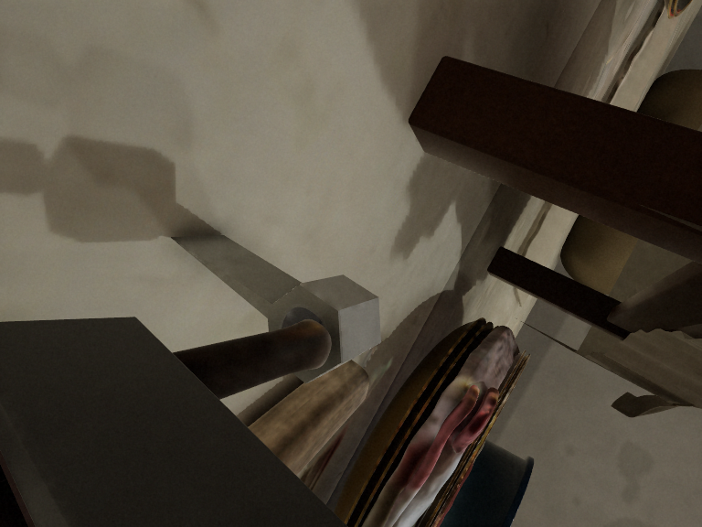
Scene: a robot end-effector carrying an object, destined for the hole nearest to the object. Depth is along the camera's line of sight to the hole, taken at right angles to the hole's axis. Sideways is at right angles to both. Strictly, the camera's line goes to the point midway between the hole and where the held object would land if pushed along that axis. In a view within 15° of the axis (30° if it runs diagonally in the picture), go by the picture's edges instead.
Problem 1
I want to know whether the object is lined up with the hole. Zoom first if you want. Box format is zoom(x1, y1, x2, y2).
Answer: zoom(160, 190, 450, 480)
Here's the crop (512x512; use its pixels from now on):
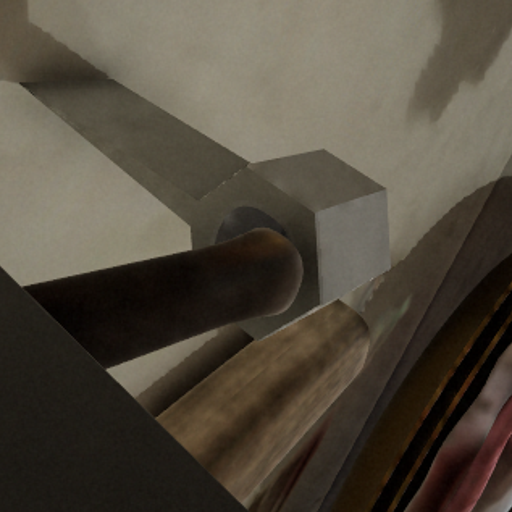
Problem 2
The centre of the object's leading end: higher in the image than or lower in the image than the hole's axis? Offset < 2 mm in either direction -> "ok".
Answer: lower
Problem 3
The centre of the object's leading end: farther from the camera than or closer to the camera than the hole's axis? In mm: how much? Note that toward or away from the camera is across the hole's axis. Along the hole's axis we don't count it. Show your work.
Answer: Leading end at (271, 269), hole at (251, 254)
Gap along the axis ≈ 5.3 mm
Pushed straight in, it lands at (292, 261)
Its miss has a component of 35.6 px closer to the camera
Scale that way ≈ 5.58 px/mm
Offset = 35.6 / 5.58 = 6.4 mm
Answer: closer, 6.4 mm
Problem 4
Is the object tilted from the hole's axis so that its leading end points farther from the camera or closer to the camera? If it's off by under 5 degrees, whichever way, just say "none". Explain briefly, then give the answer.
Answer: Leading end at (271, 269)
30 mm back along its center line: (112, 316)
If it were straight, that would be at (111, 335)
The difference has a component of 6.7 px closer to the camera
At about 6.74 px/mm, that's 6.7 / 6.74 = 1.0 mm
Its tail end leans asin(1.0 / 30) = 2° that way, so its leading end points farther from the camera
Answer: none
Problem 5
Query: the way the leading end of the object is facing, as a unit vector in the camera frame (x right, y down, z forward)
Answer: [0.48, -0.01, 0.88]
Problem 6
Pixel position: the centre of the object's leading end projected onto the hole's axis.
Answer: (230, 262)
